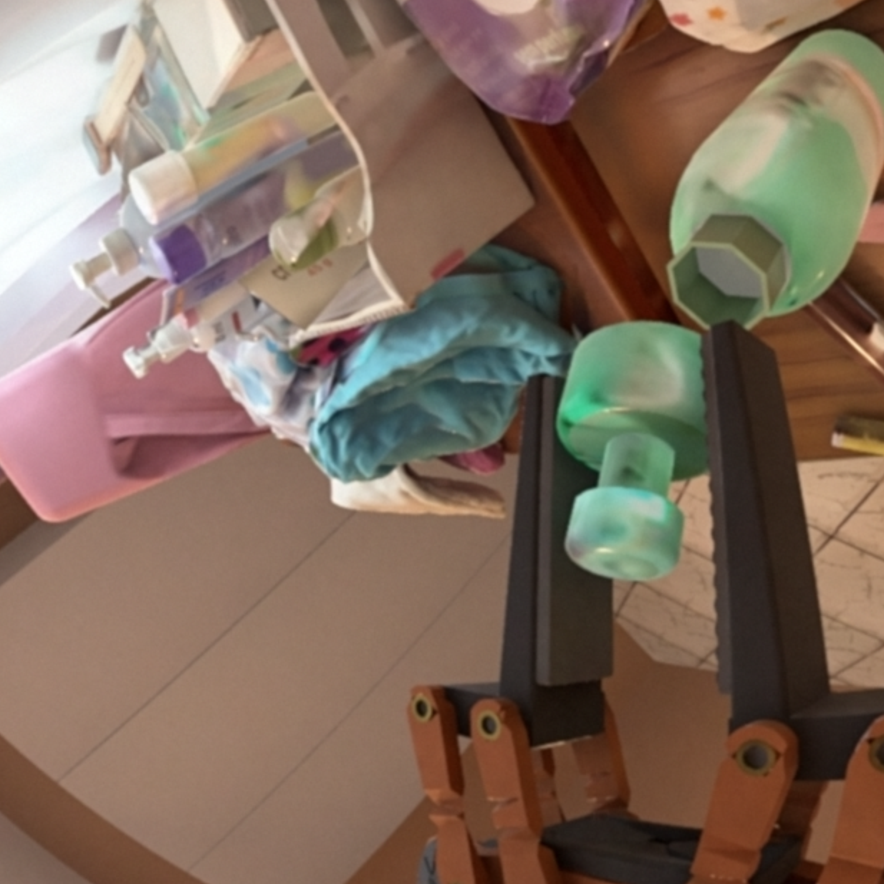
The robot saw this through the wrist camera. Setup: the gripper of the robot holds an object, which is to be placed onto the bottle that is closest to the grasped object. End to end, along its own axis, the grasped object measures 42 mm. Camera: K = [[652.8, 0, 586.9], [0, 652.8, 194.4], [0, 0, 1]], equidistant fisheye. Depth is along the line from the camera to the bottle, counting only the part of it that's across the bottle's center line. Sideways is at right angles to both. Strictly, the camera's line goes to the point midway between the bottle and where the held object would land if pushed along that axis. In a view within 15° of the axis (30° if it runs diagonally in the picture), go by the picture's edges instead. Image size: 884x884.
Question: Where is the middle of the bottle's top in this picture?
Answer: (717, 288)
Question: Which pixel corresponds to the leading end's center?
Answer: (653, 373)
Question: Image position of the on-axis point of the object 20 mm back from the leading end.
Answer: (639, 457)
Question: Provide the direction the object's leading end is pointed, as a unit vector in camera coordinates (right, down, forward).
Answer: [0.20, -0.62, 0.76]
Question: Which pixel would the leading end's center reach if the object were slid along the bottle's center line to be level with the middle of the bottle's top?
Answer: (718, 281)
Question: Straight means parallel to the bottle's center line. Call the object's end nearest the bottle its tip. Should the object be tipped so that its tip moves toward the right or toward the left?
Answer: Its tip should move toward the right.
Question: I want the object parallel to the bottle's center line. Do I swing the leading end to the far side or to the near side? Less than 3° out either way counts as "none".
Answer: none
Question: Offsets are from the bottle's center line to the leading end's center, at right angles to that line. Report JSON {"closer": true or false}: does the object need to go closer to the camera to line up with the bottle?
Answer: {"closer": false}
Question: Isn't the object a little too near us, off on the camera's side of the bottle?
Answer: Yes
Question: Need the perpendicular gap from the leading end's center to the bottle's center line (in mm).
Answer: 2
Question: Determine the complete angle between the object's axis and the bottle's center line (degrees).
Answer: 21
